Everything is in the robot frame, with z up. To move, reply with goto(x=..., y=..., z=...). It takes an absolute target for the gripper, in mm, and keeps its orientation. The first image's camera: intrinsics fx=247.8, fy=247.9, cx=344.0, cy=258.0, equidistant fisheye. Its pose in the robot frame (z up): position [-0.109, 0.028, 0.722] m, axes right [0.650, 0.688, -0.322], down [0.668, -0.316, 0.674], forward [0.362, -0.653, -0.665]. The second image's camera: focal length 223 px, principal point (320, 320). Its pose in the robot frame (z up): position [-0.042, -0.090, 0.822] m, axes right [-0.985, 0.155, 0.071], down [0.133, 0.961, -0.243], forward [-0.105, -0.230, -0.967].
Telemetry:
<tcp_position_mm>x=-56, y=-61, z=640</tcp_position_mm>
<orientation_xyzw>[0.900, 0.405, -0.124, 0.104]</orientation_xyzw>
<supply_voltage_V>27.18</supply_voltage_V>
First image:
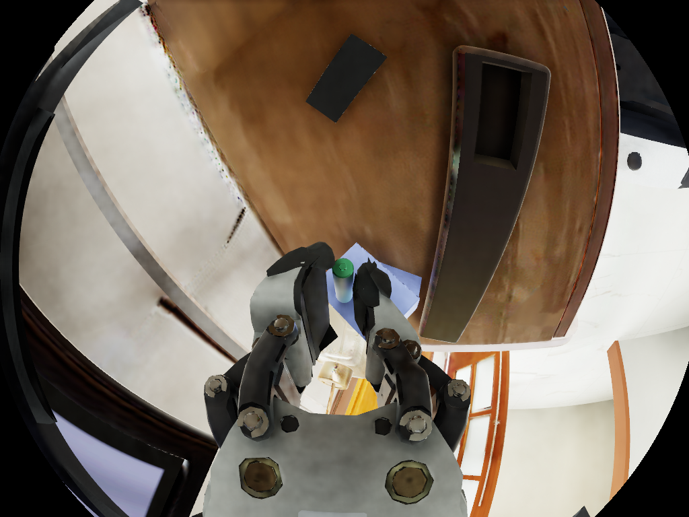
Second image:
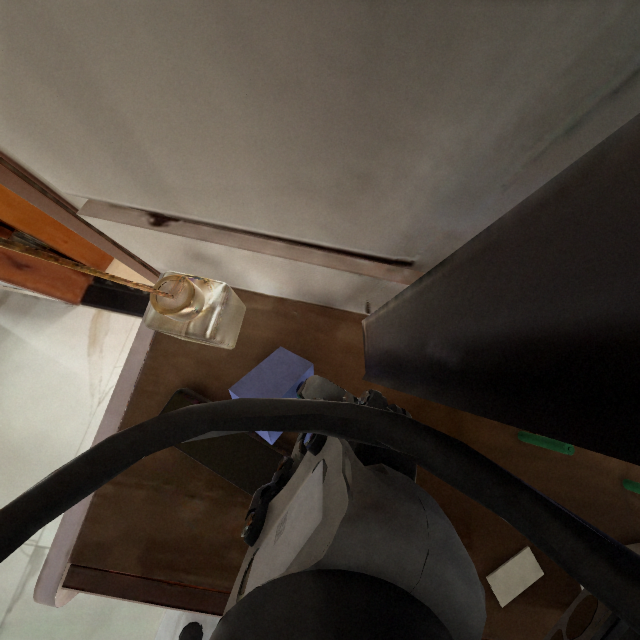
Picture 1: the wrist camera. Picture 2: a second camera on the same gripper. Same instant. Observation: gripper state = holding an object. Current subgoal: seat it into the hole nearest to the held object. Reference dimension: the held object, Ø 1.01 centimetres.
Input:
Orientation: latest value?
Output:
[0.900, 0.405, -0.124, 0.104]
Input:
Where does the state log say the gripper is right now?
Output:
x=-56, y=-61, z=640
